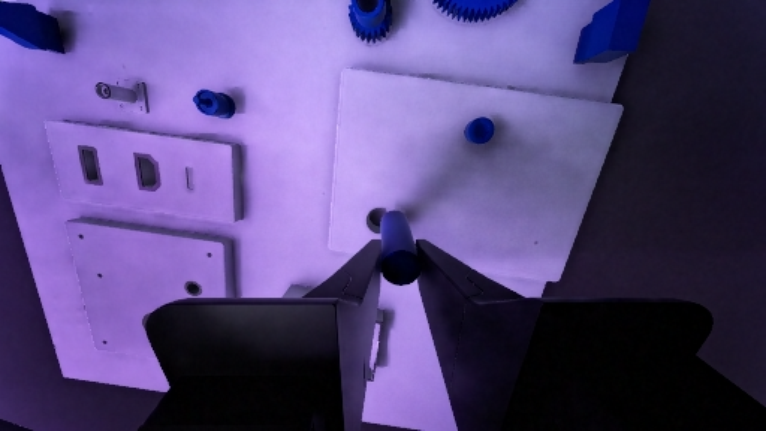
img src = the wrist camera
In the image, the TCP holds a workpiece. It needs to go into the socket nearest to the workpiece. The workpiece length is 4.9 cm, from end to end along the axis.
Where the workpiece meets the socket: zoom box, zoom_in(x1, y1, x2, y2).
zoom_in(320, 150, 470, 300)
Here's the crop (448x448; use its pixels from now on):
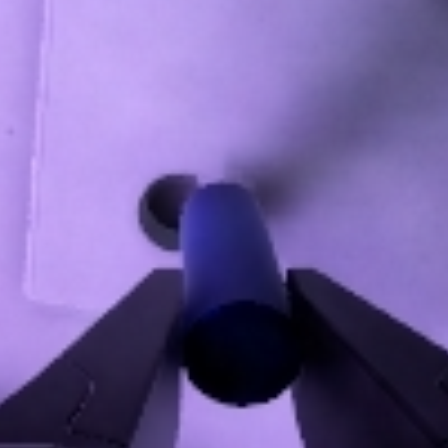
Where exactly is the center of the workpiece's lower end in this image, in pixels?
(222, 219)
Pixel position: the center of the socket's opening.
(179, 213)
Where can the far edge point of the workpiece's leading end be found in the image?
(217, 256)
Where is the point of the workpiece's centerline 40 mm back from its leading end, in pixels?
(237, 320)
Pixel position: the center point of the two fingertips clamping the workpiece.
(224, 300)
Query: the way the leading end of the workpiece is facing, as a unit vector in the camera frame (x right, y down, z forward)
[-0.01, -0.33, 0.94]
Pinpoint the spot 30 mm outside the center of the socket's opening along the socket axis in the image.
(168, 266)
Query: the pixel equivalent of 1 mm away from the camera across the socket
4.6
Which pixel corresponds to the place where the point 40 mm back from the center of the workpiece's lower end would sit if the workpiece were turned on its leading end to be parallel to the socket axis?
(221, 304)
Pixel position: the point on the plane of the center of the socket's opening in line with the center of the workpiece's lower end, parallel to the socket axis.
(222, 206)
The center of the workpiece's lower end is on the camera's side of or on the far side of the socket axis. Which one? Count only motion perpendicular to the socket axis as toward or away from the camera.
Camera's side
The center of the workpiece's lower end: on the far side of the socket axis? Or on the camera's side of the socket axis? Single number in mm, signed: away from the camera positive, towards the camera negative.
-2
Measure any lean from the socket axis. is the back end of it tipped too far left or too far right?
right
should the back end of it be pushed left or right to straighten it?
left
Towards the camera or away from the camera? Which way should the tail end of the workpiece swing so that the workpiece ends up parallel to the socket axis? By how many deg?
Towards, 3.2°
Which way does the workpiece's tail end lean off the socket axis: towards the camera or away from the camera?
Away
